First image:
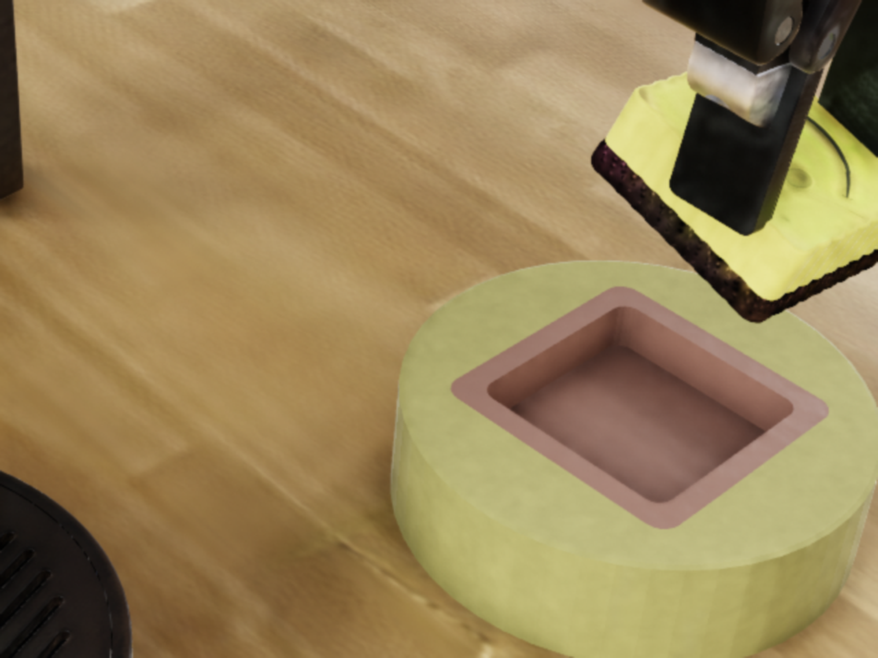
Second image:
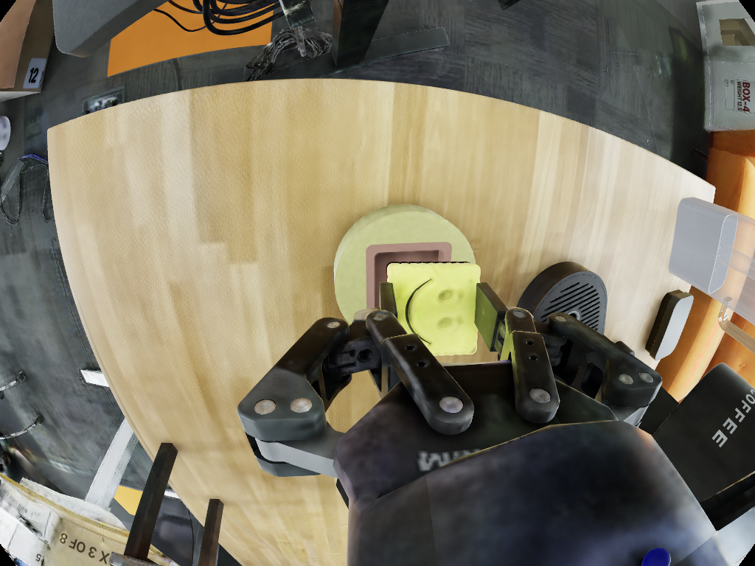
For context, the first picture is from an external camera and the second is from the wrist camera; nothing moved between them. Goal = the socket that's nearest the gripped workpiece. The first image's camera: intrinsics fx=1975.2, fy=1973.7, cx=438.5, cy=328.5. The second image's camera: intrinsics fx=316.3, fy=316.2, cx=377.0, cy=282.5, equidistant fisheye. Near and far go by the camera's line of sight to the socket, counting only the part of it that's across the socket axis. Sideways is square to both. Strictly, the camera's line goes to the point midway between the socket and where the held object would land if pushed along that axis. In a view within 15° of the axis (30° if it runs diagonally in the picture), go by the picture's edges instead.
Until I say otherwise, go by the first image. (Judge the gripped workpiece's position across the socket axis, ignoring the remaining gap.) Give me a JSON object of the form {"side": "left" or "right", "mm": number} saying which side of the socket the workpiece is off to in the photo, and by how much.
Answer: {"side": "right", "mm": 12.7}
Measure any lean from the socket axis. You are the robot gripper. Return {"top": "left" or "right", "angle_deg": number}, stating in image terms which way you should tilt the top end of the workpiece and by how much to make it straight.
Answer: {"top": "left", "angle_deg": 19}
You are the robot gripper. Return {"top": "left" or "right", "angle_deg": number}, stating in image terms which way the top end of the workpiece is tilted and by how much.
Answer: {"top": "right", "angle_deg": 19}
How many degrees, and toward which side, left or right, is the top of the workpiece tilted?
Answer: 19 degrees, right
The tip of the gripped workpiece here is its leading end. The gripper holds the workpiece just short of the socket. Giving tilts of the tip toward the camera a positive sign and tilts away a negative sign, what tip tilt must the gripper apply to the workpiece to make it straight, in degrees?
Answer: +3°
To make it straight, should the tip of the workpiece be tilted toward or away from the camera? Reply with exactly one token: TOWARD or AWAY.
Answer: TOWARD
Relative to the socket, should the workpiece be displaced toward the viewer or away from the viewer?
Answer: Away from the viewer
